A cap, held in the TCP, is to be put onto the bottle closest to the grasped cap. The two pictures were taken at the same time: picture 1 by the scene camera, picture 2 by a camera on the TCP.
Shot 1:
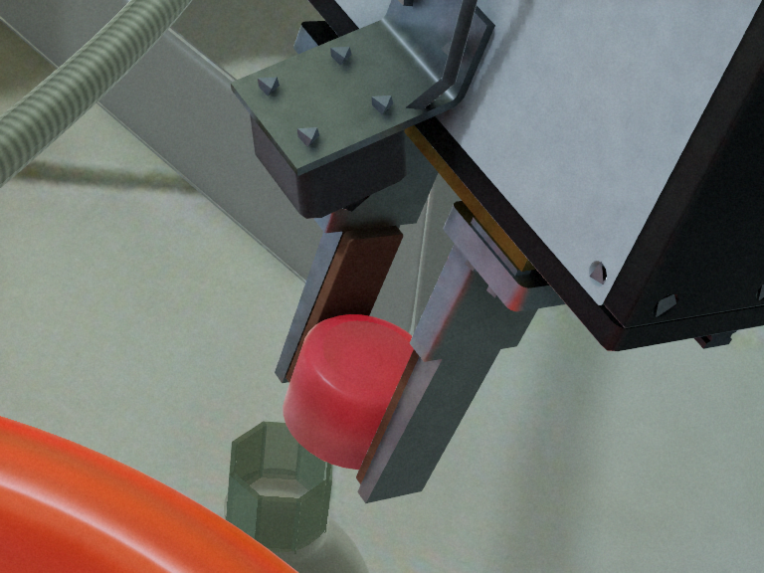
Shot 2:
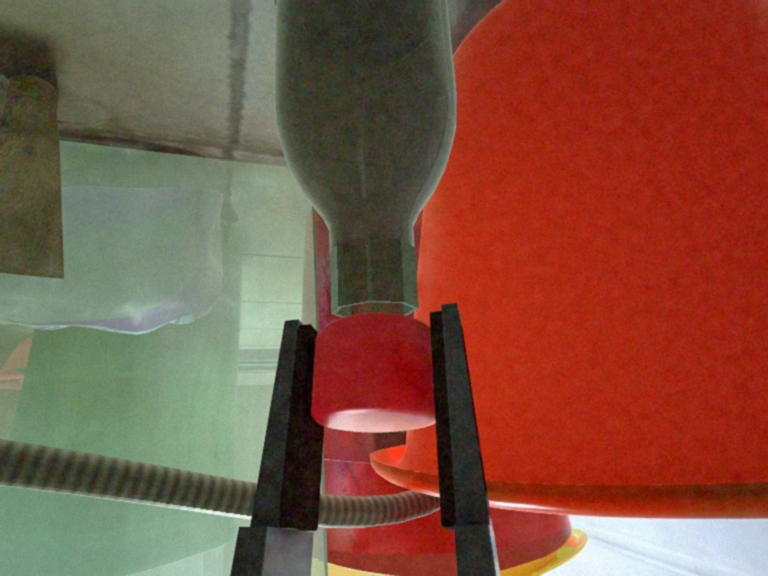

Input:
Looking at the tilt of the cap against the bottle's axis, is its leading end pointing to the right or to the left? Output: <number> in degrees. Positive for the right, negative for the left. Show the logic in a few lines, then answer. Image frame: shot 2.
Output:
Leading end at (376, 333)
20 mm back along its center line: (377, 411)
If it were straight, that would be at (380, 413)
The difference has a component of 3.1 px to the left
At about 4.07 px/mm, that's 3.1 / 4.07 = 0.8 mm
Its tail end leans asin(0.8 / 20) = 2° that way, so its leading end points to the right
Final answer: 2

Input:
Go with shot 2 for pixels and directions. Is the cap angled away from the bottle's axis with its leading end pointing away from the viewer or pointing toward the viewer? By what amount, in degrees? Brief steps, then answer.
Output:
If it were straight, the cap would be seen about 80° from end-on
It's seen about 69° from end-on
Its tail end leans 80 - 69 = 11° toward the viewer, so its leading end points away from the viewer
Final answer: Away, 11 deg

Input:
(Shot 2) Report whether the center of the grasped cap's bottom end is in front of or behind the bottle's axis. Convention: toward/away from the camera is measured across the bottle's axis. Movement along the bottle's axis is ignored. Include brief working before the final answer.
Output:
Shot 2: leading end at (376, 333), bottle at (374, 311)
Shot 1: leading end at (345, 426), bottle at (281, 461)
Let g be the gap along the axis, d the offset away from shot 2's camera, and s the offset to the right in shot 2
s ≈ 0.3 mm
In shot 2 it looks 5.9 mm out along the axis: 0.98 g + 0.22 d = 5.9
In shot 1 it looks 14.2 mm across the axis (right is positive): -0.95 d + 0.33 s = 14.2
Solving: g = 9.4 mm, d = -14.8 mm
Final answer: In front
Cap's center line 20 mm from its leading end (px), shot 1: (368, 365)
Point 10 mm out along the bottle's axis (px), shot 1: (284, 433)
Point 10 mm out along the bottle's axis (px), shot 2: (376, 344)
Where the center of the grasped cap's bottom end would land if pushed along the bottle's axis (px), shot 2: (375, 298)
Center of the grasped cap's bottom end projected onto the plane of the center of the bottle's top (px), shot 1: (342, 452)

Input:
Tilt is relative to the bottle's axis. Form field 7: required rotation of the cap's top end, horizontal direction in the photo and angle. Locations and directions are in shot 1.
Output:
Left, 10°
